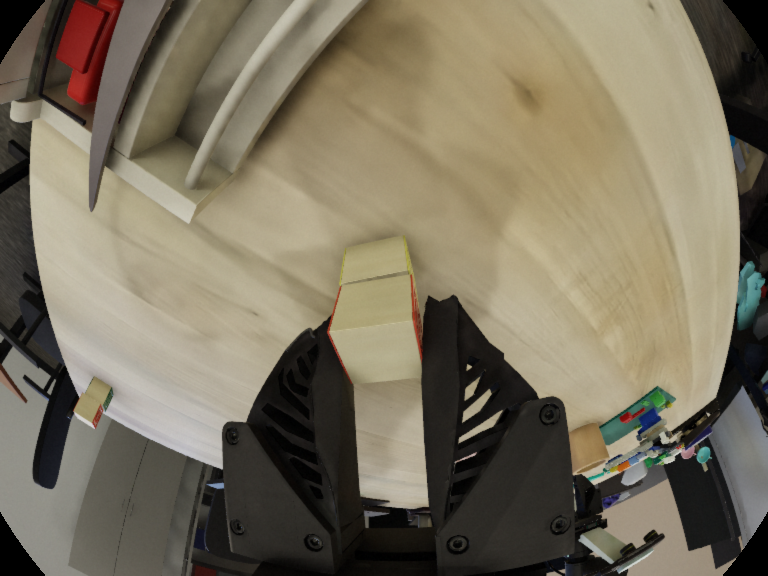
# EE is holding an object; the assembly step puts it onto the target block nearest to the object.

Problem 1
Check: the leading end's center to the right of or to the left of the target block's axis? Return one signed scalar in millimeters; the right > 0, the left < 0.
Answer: 0

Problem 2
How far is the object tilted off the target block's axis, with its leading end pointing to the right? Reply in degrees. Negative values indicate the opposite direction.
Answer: +3

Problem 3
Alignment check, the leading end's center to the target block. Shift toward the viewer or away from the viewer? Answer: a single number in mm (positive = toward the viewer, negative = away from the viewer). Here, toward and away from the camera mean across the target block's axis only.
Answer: 0

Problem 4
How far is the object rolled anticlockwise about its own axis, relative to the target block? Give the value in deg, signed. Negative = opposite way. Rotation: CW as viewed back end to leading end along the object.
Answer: -1

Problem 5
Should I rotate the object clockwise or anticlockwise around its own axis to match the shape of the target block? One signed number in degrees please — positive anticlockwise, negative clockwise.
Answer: +1

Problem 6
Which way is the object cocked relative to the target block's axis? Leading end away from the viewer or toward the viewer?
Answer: away

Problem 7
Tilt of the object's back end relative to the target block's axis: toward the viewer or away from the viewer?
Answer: toward

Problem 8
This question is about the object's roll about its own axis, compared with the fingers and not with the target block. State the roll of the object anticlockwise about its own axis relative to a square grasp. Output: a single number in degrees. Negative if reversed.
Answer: 0

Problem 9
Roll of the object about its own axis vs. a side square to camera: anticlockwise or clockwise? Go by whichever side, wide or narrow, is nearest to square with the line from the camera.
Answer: anticlockwise
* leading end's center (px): [383, 307]
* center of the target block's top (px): [381, 302]
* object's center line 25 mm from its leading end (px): [379, 348]
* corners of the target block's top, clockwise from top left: [338, 283], [409, 269], [421, 318], [358, 329]
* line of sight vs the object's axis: 38°
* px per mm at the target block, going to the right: 2.3
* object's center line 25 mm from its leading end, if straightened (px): [383, 353]
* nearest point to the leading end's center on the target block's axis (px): [382, 308]
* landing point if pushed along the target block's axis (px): [382, 301]
